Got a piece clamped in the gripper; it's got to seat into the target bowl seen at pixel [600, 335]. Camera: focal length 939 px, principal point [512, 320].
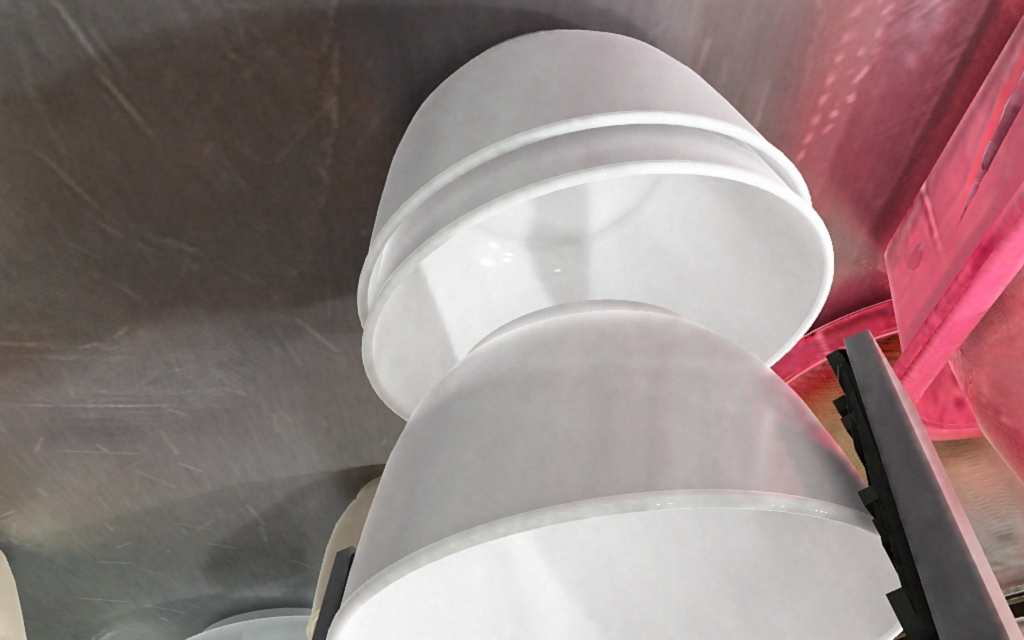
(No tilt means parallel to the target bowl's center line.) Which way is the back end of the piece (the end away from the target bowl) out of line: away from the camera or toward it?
Toward it

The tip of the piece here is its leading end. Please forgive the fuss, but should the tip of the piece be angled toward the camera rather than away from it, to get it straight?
Yes

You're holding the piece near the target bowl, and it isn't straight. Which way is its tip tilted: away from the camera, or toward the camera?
away

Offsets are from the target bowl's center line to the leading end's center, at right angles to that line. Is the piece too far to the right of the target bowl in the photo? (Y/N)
N

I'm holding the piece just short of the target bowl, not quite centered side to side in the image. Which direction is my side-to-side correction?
Rightward.

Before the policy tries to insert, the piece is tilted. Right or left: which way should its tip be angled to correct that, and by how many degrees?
Left, 4 degrees
